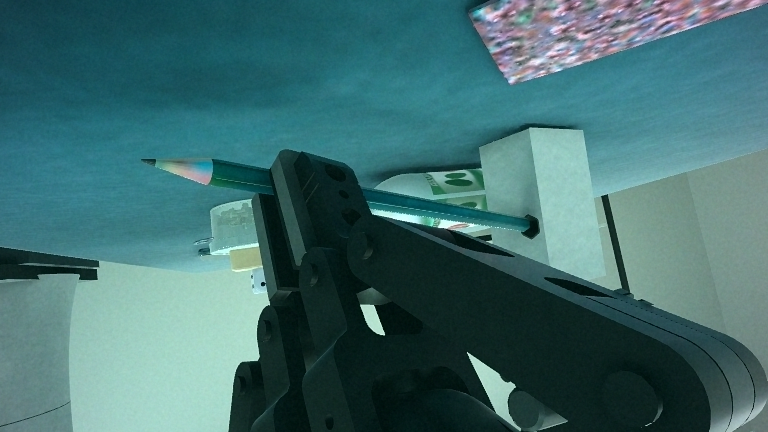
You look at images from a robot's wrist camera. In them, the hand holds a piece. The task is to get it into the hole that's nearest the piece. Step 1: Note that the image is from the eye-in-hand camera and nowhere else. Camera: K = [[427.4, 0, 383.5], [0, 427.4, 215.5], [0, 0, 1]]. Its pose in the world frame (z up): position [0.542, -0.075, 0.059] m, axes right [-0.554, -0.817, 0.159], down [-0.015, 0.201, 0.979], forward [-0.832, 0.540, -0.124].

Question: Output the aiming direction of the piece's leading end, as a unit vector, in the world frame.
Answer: [-0.96, -0.23, 0.13]

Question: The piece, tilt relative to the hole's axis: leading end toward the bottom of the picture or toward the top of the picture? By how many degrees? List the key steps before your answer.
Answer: Leading end at (523,224)
50 mm back along its center line: (461,214)
If it were straight, that would be at (445,234)
The difference has a component of 17.3 px toward the top of the picture
At about 2.32 px/mm, that's 17.3 / 2.32 = 7.5 mm
Its tail end leans asin(7.5 / 50) = 9° that way, so its leading end points toward the bottom of the picture
=> Down, 9°

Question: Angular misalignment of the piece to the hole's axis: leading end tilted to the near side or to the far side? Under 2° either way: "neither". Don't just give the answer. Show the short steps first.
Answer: If it were straight, the piece would be seen about 41° from end-on
It's seen about 30° from end-on
Its tail end leans 41 - 30 = 11° to the near side, so its leading end points to the far side
=> Far side

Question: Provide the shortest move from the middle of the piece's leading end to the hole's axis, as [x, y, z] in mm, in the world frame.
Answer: [0.8, -1.6, 1.7]

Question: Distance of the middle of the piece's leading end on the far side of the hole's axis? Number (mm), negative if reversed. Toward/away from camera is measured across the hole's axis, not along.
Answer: 1.9

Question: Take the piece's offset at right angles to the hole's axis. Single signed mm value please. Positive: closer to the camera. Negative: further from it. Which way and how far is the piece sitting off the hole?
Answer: -1.9

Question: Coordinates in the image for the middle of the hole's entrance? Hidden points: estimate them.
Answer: (529,226)

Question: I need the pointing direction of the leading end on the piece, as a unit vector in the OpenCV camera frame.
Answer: [0.74, 0.10, 0.66]
